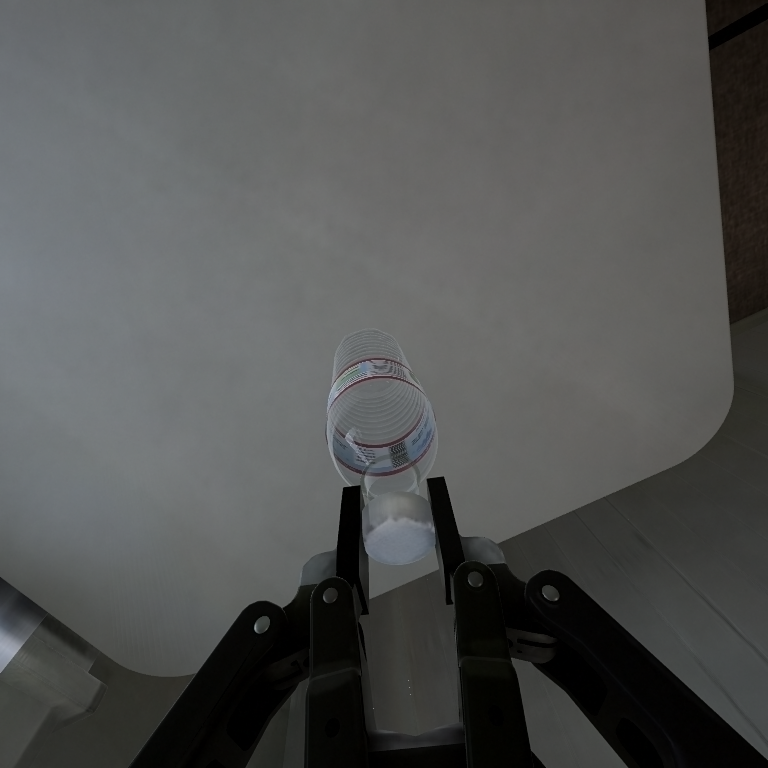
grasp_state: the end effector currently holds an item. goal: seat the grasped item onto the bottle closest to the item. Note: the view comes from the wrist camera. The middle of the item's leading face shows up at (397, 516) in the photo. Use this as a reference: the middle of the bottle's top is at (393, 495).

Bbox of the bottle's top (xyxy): [367, 473, 419, 516]
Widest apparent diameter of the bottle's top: 52 px
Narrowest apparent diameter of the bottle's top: 42 px
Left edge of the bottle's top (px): (367, 500)
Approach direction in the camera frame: [-0.10, -0.37, 0.92]
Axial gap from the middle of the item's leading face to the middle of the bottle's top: 14.8 mm
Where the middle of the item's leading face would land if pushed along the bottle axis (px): (392, 491)
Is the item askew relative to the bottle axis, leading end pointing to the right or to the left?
Right
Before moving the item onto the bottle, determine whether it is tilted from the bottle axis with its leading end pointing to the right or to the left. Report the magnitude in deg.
4° right
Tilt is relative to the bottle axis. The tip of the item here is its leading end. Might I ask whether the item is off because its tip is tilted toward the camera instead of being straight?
Yes
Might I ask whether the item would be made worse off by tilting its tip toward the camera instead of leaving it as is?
Yes
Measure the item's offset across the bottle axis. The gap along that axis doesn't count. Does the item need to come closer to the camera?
No.
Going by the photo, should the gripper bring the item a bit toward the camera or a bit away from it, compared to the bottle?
A bit away from the camera, 2.0 mm.
